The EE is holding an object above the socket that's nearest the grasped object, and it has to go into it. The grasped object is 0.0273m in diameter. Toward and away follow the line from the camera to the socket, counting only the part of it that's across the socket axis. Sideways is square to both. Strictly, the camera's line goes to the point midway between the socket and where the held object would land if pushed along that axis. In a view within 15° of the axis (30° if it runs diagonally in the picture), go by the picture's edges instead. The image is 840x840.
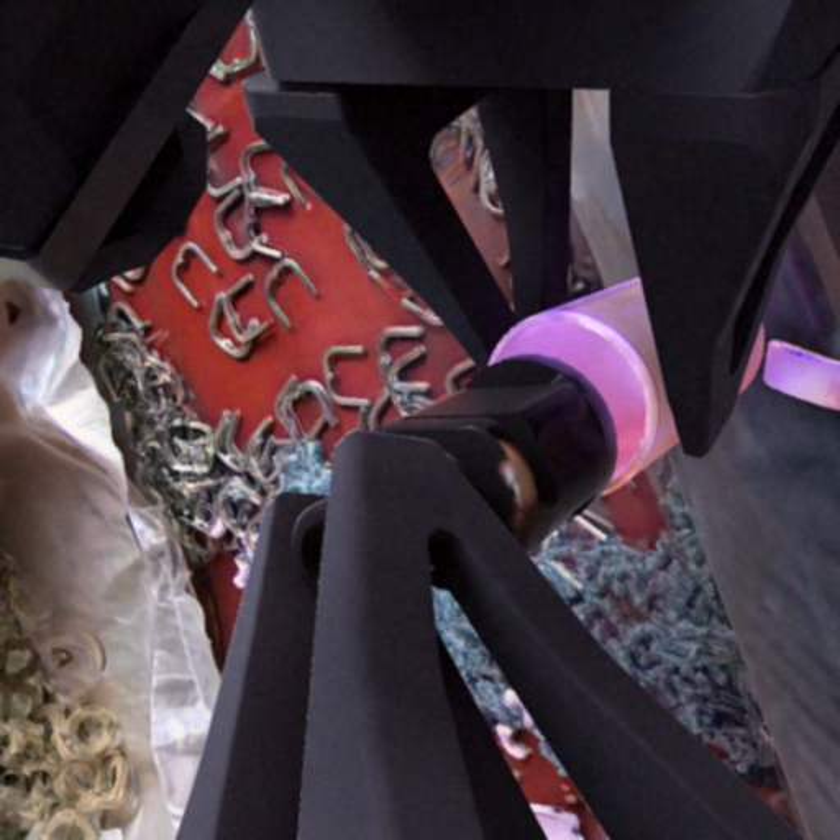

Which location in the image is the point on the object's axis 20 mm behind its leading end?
(477, 474)
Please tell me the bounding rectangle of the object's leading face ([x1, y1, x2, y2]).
[467, 352, 619, 515]
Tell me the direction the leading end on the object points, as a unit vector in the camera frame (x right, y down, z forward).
[0.56, -0.27, 0.79]
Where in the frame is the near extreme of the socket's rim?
(632, 368)
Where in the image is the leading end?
(540, 435)
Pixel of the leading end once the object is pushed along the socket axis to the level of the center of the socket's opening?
(550, 429)
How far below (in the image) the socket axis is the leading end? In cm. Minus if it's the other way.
0.21
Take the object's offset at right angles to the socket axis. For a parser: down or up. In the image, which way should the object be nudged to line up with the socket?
up
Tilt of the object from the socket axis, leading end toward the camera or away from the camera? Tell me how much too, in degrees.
away, 1°
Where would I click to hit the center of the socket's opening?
(563, 407)
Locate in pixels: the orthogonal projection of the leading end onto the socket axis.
(552, 413)
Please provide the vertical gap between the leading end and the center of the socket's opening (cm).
0.37 cm
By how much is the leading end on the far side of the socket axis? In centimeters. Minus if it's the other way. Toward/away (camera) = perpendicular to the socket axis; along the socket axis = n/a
0.41
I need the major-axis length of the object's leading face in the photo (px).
170 px
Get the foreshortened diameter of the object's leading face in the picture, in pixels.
143 px
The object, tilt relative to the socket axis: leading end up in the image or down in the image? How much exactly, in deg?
up, 1°
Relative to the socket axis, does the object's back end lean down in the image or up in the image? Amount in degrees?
down, 1°
